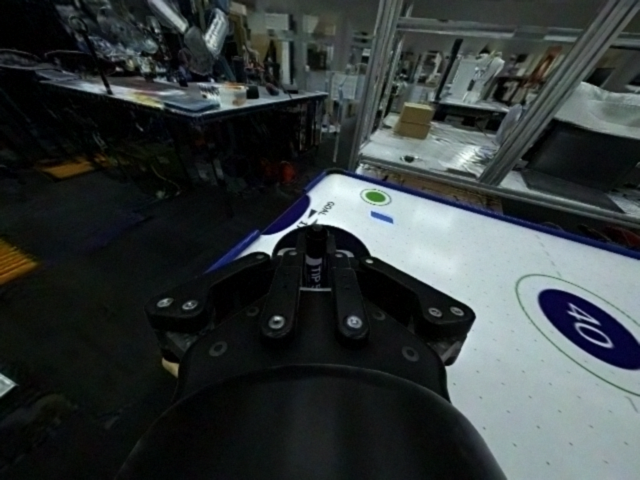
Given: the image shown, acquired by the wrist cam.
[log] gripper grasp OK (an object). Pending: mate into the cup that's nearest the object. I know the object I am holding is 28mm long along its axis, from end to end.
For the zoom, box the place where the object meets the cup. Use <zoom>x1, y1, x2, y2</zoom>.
<zoom>190, 180, 380, 370</zoom>
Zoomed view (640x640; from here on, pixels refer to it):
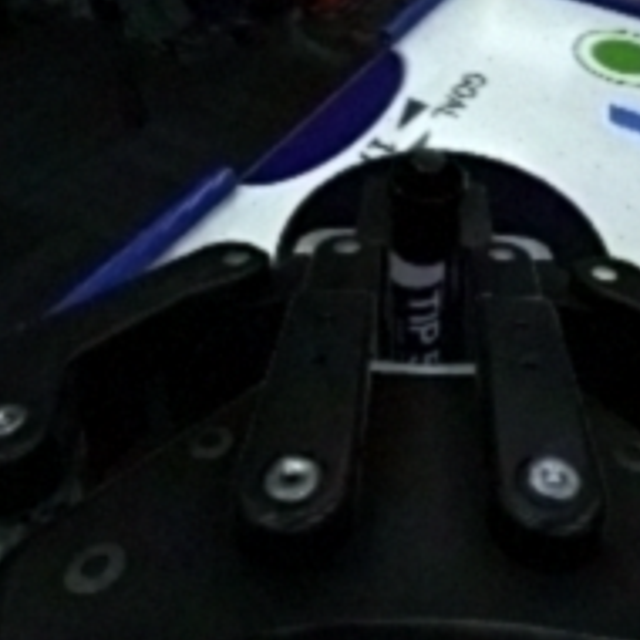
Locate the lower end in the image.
(422, 244)
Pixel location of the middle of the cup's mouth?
(447, 257)
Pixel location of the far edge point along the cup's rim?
(457, 153)
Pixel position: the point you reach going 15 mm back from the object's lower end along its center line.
(425, 200)
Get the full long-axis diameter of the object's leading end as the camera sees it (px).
63
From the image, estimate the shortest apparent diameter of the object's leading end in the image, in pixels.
46
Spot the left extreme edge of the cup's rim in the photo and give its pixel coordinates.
(285, 238)
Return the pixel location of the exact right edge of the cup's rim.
(609, 276)
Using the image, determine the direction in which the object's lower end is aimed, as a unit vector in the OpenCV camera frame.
[-0.07, 0.73, 0.68]
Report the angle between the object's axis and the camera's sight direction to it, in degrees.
43
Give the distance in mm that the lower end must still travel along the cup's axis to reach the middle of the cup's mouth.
4.7 mm
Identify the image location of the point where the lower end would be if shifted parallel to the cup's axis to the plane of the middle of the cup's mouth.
(421, 256)
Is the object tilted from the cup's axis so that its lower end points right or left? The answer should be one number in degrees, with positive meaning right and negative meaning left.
+1
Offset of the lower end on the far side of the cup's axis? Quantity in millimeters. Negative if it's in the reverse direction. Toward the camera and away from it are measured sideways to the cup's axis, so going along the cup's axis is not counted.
-0.7
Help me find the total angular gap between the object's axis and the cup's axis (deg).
1
